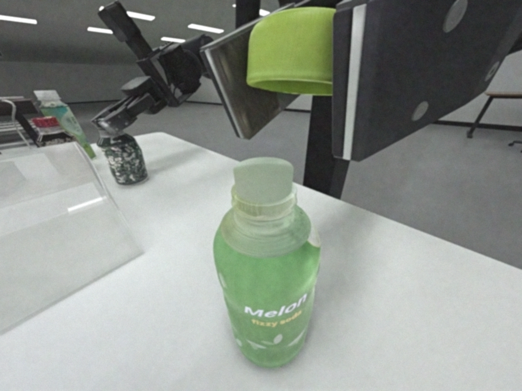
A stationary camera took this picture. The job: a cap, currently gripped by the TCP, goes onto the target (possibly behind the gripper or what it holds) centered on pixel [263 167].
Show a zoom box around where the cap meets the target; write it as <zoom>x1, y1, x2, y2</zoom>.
<zoom>190, 20, 500, 330</zoom>
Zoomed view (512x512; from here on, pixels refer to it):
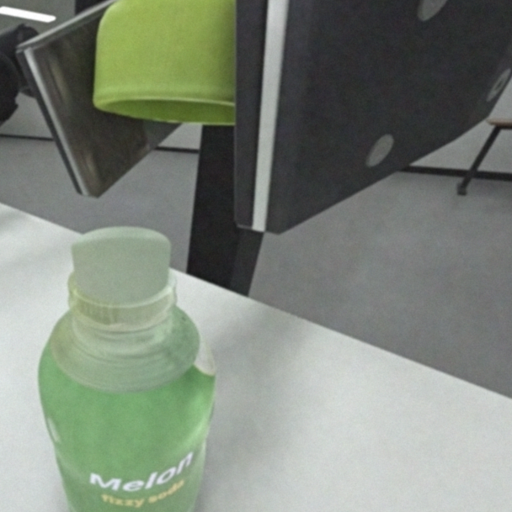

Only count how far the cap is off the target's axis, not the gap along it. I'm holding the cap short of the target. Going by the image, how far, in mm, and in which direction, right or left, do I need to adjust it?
12.3 mm, left

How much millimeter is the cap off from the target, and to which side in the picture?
12.3 mm to the right

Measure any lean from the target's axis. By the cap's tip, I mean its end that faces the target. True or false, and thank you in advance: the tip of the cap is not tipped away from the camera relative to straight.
True

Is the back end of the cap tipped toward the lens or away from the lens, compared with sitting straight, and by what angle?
Away from the lens, 7°

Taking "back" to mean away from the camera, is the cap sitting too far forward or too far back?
too far forward

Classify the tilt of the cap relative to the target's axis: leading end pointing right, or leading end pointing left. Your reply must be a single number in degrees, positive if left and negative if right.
6

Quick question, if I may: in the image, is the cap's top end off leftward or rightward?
It is off 6° rightward.

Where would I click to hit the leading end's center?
[183, 113]

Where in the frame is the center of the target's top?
[120, 243]

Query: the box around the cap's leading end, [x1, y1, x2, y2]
[93, 96, 282, 124]

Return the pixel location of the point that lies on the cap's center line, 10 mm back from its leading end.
[194, 39]

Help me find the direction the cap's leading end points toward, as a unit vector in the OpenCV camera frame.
[-0.08, 0.90, 0.43]

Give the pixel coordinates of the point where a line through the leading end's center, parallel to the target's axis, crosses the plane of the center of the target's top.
[171, 265]
